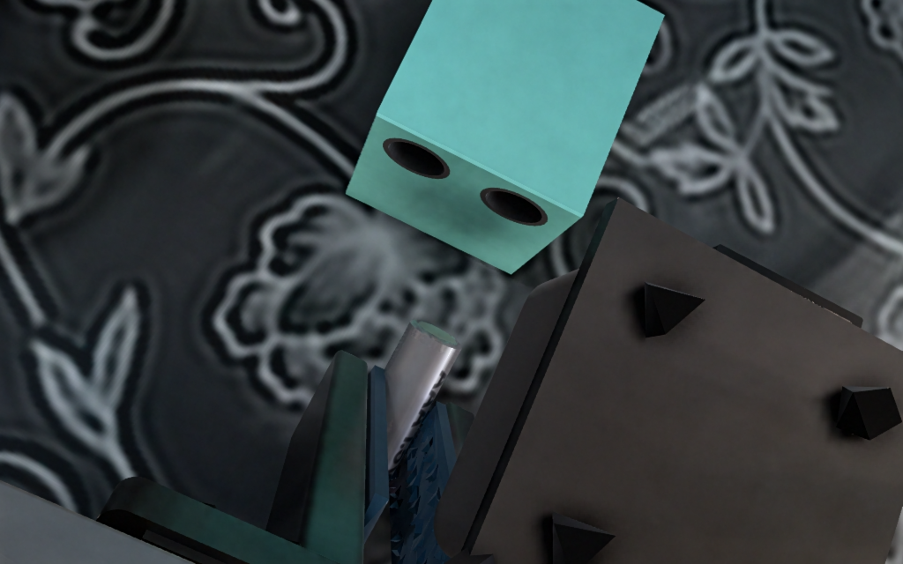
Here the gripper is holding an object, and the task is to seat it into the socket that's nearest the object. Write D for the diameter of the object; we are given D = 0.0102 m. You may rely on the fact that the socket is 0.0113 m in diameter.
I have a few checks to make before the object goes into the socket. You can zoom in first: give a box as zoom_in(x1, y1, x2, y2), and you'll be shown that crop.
zoom_in(260, 50, 630, 420)
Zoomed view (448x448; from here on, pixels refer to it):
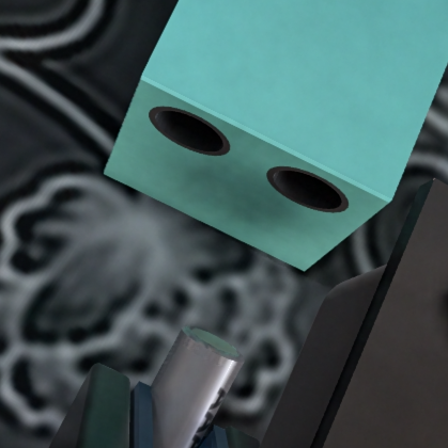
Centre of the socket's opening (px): [307, 190]
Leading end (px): [215, 340]
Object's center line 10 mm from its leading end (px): [183, 399]
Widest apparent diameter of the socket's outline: 73 px
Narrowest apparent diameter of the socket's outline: 28 px
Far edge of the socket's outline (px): [301, 202]
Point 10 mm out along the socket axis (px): [283, 246]
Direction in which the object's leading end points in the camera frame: [0.47, -0.87, -0.13]
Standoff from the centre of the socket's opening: 28 mm
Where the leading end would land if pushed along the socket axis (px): [288, 174]
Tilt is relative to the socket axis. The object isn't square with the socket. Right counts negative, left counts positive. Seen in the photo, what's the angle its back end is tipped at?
5°
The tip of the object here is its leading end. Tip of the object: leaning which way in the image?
Right
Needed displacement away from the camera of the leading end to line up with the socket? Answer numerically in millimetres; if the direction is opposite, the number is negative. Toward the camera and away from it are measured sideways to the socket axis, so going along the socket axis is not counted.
3
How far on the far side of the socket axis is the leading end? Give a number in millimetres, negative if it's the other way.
-3
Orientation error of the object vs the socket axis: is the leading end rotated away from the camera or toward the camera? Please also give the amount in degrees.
25° toward
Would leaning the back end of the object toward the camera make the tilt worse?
No
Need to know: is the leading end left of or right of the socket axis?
Left
